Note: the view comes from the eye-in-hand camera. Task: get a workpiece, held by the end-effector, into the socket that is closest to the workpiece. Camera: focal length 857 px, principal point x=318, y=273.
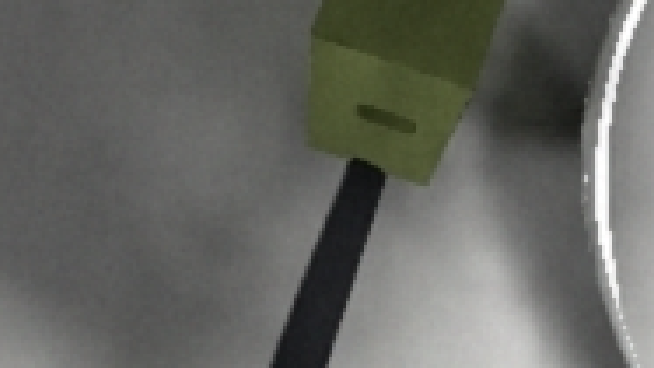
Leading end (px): x=369, y=163
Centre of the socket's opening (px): x=386, y=118
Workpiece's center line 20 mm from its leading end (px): x=339, y=249
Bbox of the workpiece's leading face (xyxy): [349, 153, 388, 174]
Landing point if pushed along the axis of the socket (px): x=385, y=118
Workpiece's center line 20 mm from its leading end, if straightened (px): x=338, y=251
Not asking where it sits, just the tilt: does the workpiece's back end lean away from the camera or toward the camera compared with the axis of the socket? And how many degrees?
5° toward
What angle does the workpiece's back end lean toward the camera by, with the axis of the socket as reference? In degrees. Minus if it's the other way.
5
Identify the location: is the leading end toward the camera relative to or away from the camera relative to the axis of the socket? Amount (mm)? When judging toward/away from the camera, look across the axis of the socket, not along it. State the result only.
0.1 mm away
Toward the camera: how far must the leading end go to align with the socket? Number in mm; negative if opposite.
0.1
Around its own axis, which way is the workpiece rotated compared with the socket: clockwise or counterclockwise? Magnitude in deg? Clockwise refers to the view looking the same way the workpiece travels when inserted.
Unclear from this view: somewhere between 44° clockwise and 7° clockwise. A closer look or another angle would help.
